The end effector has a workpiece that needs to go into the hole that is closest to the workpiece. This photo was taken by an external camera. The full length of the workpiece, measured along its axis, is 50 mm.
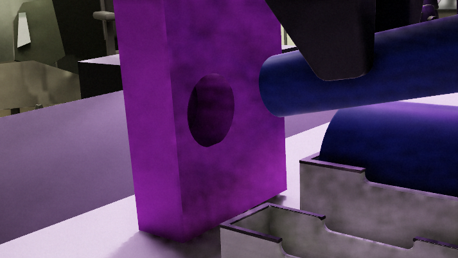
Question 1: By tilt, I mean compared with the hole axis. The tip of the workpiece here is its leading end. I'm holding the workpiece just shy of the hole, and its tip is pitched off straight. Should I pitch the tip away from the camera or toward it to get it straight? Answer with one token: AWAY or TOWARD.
TOWARD
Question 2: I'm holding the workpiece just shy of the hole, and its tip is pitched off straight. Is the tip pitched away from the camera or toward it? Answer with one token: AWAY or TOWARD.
AWAY
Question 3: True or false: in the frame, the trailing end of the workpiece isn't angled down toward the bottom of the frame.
True
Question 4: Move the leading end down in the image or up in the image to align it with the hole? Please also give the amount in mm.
down, 7 mm
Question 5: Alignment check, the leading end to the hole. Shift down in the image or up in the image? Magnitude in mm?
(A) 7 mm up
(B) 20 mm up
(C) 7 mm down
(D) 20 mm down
C
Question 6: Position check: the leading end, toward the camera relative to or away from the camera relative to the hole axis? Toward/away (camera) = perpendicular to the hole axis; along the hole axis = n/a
toward
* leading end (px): [276, 87]
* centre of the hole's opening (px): [211, 110]
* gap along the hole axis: 20 mm
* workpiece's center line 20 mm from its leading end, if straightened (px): [351, 92]
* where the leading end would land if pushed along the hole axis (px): [211, 81]
